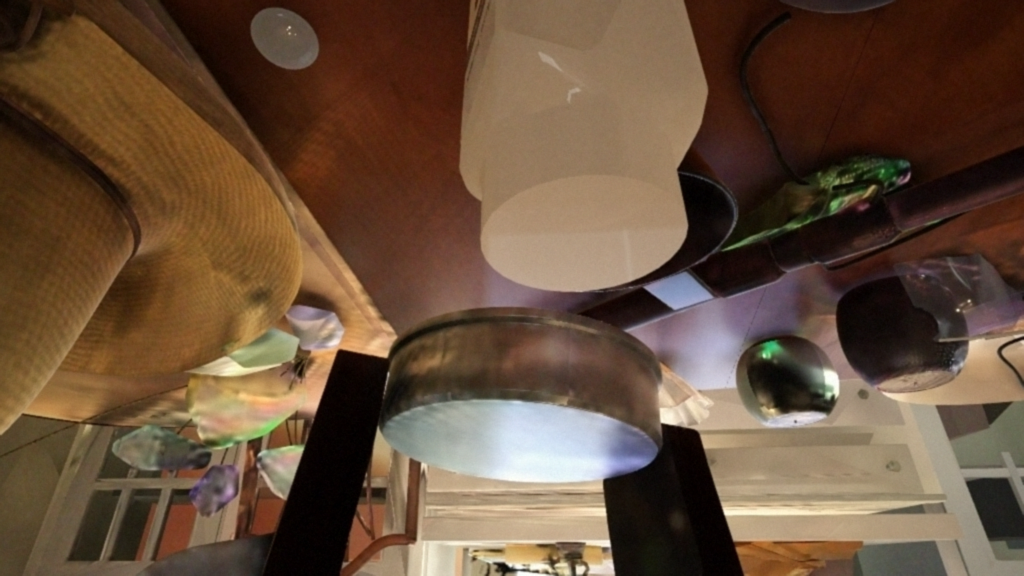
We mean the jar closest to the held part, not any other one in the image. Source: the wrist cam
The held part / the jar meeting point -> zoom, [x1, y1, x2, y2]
[250, 30, 790, 570]
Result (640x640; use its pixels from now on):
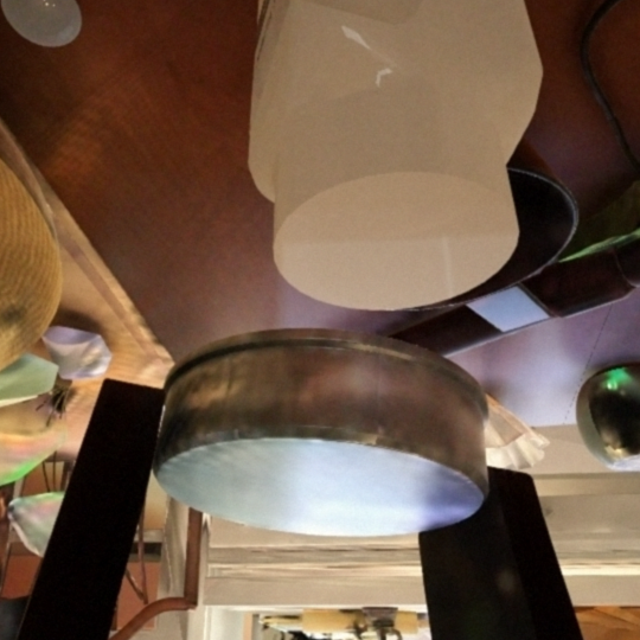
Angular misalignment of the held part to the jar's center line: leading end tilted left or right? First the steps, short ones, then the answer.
Leading end at (323, 409)
10 mm back along its center line: (318, 481)
If it were straight, that would be at (324, 483)
The difference has a component of 5.4 px left
At about 7.72 px/mm, that's 5.4 / 7.72 = 0.7 mm
Its back end leans asin(0.7 / 10) = 4° that way, so its leading end points right
Answer: Right
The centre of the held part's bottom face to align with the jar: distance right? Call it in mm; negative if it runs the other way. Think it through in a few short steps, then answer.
Leading end at (323, 409), jar at (393, 252)
Gap along the axis ≈ 25.4 mm
Pushed straight on, it lands at (321, 254)
Its miss has a component of 71.5 px left
Scale that way ≈ 6.39 px/mm
Offset = 71.5 / 6.39 = 11.2 mm
Answer: +11.2
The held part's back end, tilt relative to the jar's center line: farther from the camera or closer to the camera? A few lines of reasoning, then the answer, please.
If it were straight, the held part would be seen about 71° from end-on
It's seen about 67° from end-on
Its back end leans 71 - 67 = 4° closer to the camera, so its leading end points farther from the camera
Answer: Closer
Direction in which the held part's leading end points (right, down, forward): [0.08, -0.84, 0.54]
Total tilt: 6°
